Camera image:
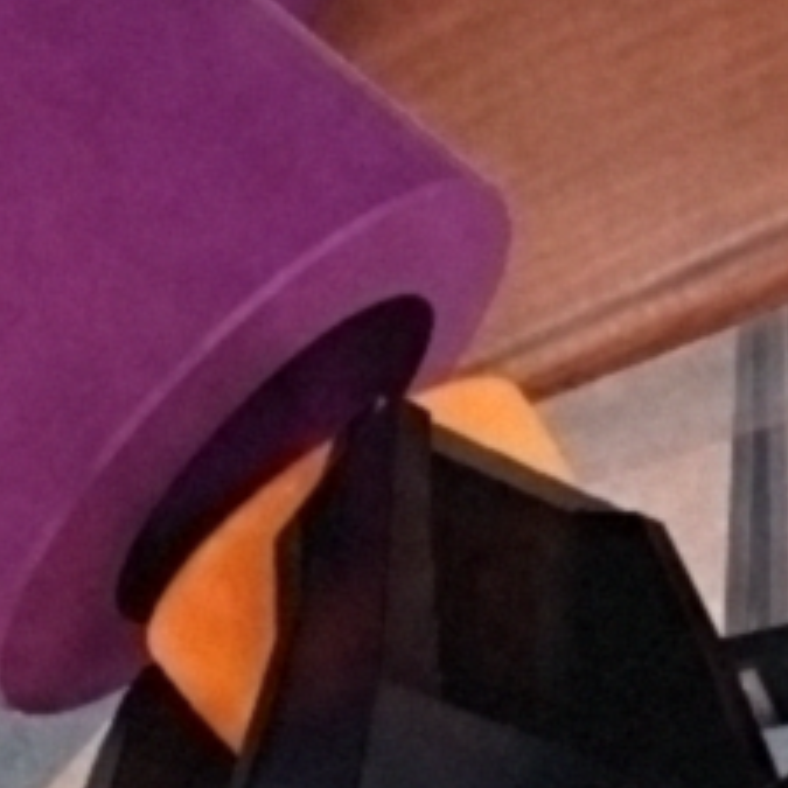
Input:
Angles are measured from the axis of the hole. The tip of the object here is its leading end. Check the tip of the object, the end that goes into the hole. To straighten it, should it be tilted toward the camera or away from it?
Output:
Toward the camera

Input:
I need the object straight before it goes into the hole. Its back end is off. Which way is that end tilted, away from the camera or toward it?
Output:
Toward the camera.

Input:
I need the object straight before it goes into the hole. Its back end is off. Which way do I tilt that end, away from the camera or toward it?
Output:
Away from the camera.

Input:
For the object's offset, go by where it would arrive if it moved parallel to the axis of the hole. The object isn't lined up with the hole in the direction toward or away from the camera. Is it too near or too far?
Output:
Too near

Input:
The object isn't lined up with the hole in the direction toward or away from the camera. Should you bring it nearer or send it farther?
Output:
Farther

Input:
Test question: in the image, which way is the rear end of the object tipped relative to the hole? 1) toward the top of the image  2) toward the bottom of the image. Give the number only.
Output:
2

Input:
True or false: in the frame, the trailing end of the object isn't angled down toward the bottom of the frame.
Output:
False

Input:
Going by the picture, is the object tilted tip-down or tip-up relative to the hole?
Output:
tip-up
